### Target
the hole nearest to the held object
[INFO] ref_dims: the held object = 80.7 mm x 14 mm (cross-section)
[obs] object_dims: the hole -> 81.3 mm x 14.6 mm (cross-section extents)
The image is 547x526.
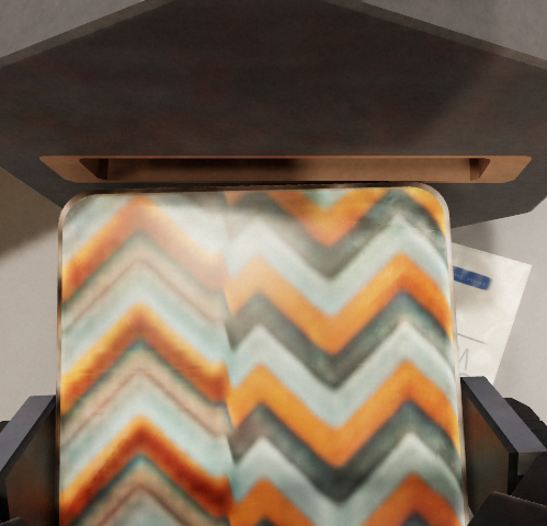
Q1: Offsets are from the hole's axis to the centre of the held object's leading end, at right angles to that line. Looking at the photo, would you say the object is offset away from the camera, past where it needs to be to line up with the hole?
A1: Yes
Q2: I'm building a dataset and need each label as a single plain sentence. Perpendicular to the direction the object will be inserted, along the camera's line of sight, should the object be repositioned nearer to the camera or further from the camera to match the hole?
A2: It should be repositioned nearer to the camera.
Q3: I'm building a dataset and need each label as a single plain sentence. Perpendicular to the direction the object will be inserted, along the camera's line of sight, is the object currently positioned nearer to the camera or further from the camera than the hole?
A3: It is positioned further from the camera.
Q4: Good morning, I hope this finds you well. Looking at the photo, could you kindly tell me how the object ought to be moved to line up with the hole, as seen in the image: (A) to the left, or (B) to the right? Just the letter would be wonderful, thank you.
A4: B
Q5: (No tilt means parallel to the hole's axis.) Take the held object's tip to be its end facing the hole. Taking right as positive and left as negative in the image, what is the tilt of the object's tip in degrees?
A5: -3°
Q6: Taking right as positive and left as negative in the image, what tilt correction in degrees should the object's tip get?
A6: 3°
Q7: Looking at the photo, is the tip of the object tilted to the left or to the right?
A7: To the left.
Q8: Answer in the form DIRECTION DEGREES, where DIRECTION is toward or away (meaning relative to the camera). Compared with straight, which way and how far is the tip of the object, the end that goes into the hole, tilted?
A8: toward 2
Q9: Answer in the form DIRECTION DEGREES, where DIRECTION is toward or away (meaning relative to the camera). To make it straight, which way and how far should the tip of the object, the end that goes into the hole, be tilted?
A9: away 2
